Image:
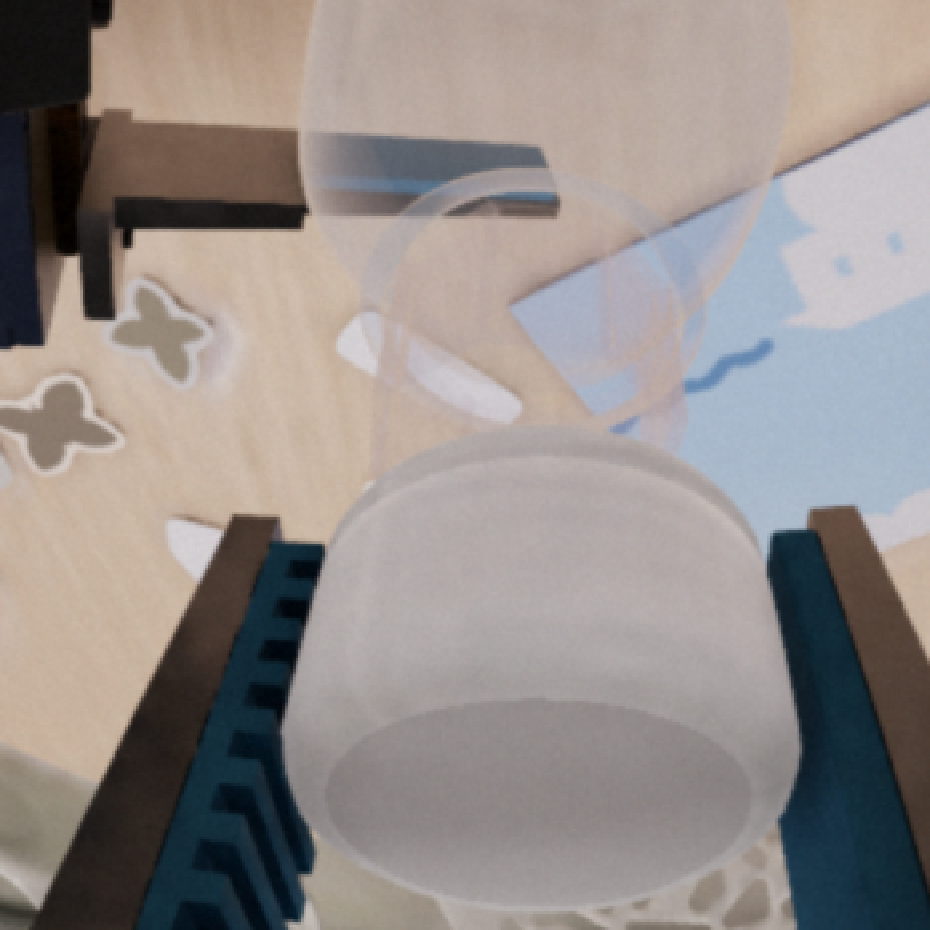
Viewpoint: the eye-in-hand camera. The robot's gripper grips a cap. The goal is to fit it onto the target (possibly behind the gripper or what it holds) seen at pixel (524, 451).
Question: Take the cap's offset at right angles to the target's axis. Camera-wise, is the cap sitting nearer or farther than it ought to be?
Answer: farther
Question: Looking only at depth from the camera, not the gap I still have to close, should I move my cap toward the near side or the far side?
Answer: Toward the near side.
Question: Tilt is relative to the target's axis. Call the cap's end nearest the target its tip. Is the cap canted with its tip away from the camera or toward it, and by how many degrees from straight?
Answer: Tip away from the camera, 8°
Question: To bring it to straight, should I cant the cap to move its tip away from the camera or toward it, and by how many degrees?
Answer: Tip toward the camera, 8°
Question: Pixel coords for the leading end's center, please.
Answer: (544, 576)
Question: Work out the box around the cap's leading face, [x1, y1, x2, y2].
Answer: [337, 412, 751, 699]
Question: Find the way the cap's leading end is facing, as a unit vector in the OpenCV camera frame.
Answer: [0.06, -0.43, 0.90]
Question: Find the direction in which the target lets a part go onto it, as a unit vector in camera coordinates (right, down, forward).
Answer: [0.07, -0.55, 0.83]
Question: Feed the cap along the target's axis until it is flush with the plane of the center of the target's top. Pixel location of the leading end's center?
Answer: (547, 464)
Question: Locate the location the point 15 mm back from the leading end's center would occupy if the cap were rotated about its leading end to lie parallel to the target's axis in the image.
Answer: (537, 750)
